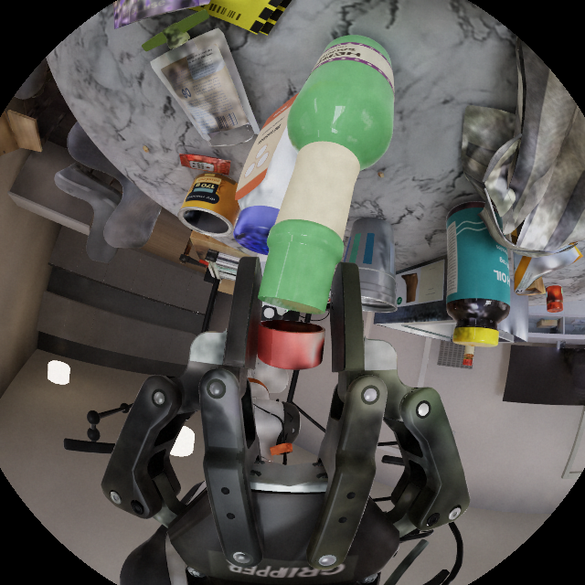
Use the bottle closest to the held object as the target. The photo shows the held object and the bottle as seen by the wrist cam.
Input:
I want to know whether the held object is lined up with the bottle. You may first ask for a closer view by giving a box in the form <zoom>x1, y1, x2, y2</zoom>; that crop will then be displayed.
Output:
<zoom>230, 260, 370, 400</zoom>
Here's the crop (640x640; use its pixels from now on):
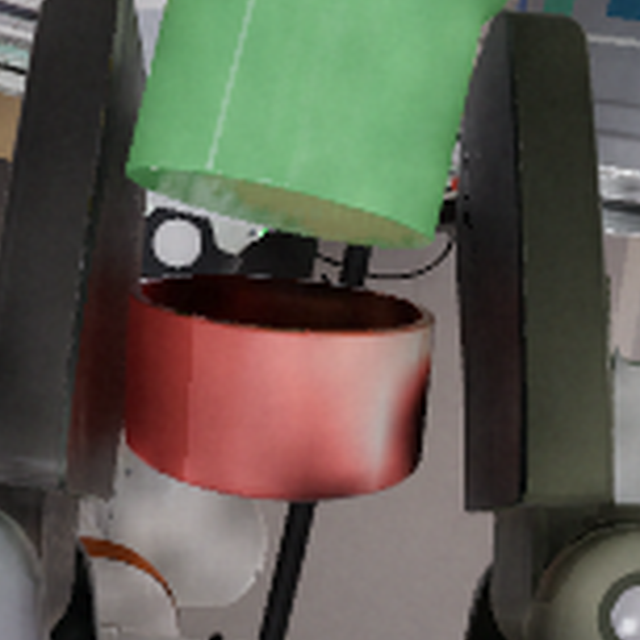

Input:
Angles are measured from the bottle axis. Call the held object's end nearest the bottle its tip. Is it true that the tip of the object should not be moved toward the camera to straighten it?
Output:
Yes

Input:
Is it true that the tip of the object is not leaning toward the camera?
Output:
No

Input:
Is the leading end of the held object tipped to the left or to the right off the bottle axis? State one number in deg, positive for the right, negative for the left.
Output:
-7

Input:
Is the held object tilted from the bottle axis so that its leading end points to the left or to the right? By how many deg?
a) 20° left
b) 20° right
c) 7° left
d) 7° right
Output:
c

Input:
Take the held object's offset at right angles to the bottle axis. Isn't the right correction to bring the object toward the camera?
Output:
Yes

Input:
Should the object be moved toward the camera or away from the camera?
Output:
toward the camera

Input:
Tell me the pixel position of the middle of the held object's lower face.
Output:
(282, 300)

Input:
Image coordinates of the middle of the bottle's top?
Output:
(277, 213)

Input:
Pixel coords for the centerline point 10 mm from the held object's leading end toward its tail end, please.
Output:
(271, 419)

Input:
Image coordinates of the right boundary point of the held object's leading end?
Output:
(435, 313)

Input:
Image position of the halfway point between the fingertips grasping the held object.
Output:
(312, 51)

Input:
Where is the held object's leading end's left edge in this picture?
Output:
(130, 285)

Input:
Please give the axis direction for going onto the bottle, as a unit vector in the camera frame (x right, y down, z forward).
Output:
[0.21, -0.96, 0.19]

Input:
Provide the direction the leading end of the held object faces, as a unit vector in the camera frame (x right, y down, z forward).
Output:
[0.09, -1.00, -0.04]

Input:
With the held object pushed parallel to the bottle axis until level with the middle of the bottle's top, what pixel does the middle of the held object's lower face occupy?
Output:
(296, 239)

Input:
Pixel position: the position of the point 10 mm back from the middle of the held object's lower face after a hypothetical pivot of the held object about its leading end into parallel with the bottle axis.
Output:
(255, 422)
